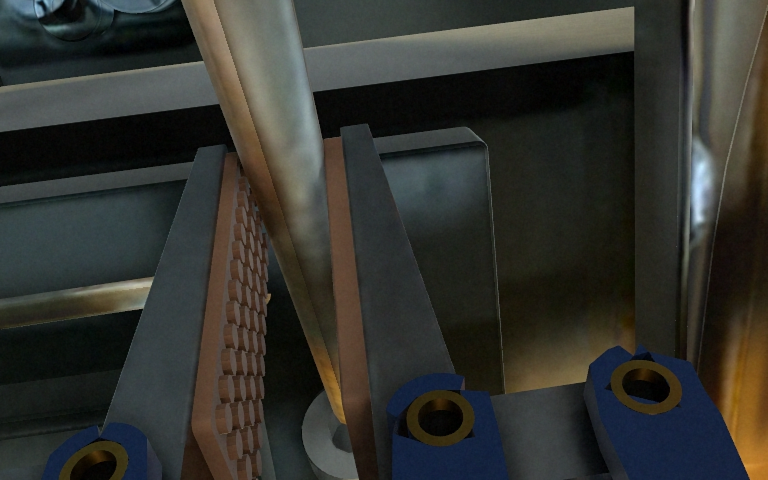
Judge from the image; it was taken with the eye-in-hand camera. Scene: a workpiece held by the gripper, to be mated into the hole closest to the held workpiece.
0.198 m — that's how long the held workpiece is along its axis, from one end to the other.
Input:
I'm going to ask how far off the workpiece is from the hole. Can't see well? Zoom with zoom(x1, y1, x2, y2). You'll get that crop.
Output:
zoom(270, 350, 400, 480)
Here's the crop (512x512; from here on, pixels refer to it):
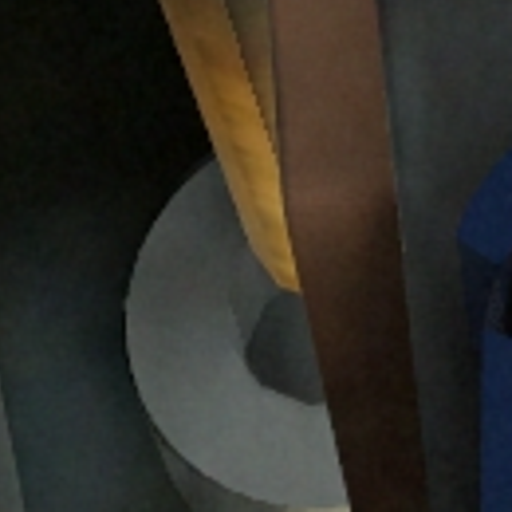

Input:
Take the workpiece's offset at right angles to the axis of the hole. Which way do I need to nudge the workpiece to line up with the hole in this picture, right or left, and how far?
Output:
Left, 2.2 mm

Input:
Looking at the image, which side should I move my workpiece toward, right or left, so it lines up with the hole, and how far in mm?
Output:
Left, 2.2 mm

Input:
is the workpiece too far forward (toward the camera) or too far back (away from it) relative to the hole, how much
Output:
too far back, 4.5 mm

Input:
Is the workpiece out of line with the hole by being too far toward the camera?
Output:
No
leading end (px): [336, 214]
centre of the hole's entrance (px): [327, 305]
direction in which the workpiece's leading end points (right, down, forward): [0.07, 0.55, 0.83]
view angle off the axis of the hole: 23.1 degrees
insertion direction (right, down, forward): [0.07, 0.60, 0.80]
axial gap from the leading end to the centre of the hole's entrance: 4.7 mm
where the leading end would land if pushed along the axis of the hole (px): [342, 240]
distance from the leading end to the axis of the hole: 5.0 mm
